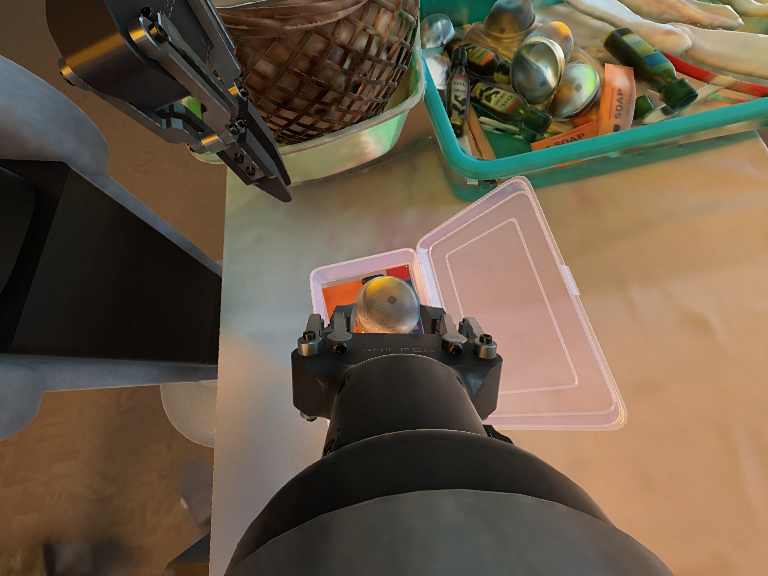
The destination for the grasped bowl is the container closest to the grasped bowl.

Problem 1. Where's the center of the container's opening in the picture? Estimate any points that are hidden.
(376, 338)
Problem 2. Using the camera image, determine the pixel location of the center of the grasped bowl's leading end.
(387, 306)
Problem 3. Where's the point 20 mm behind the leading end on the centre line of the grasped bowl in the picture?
(388, 299)
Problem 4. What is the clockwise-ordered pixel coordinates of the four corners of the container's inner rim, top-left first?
(310, 270), (413, 247), (457, 422), (332, 447)
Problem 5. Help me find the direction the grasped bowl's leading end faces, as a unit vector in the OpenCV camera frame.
[-0.04, 0.34, 0.94]
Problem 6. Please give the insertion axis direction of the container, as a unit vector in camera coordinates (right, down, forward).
[0.09, 0.28, 0.96]
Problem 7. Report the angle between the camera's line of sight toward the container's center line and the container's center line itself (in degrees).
9°
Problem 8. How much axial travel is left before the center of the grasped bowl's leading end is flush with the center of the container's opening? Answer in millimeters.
Unclear when looking along the axis: roughly 0 to 26 mm. A look from the side would help.
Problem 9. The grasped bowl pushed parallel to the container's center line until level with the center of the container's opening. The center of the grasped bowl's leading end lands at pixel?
(388, 310)
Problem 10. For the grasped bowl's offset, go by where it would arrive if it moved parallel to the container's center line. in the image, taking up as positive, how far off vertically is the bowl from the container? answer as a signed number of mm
+25.8 mm
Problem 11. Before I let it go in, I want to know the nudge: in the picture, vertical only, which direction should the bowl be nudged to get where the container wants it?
Down
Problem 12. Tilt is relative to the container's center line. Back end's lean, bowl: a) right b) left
a
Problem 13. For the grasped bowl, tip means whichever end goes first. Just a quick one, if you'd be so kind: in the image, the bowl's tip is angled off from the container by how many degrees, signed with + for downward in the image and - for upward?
+4°
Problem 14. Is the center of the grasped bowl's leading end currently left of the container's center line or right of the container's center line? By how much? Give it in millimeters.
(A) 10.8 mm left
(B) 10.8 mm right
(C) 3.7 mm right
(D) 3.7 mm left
B
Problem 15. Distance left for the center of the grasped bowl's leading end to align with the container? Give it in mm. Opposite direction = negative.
10.8
